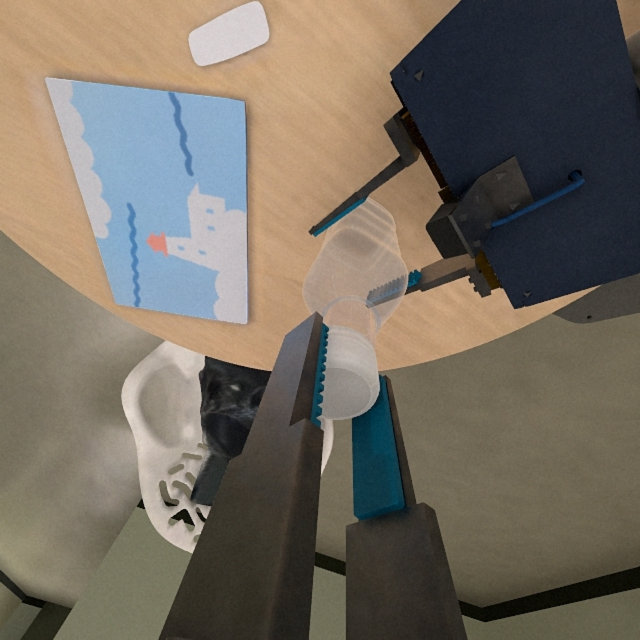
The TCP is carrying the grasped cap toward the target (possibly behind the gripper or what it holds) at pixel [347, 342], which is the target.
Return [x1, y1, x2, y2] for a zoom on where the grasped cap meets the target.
[240, 260, 410, 430]
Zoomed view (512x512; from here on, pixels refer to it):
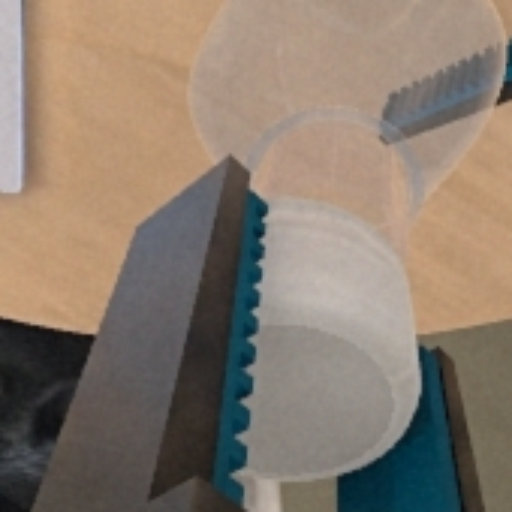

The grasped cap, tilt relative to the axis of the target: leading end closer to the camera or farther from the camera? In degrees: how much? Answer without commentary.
1° closer

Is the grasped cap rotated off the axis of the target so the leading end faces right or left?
left

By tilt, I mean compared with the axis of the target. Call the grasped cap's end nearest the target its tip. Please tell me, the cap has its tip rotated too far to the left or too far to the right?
Too far to the left.

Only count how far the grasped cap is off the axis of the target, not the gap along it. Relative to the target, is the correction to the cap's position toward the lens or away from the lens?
Away from the lens

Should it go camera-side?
No.
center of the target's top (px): [323, 248]
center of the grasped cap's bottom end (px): [287, 283]
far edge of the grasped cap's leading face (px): [278, 363]
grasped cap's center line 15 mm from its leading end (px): [284, 362]
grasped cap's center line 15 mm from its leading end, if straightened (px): [276, 361]
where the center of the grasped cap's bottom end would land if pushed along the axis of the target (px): [299, 209]
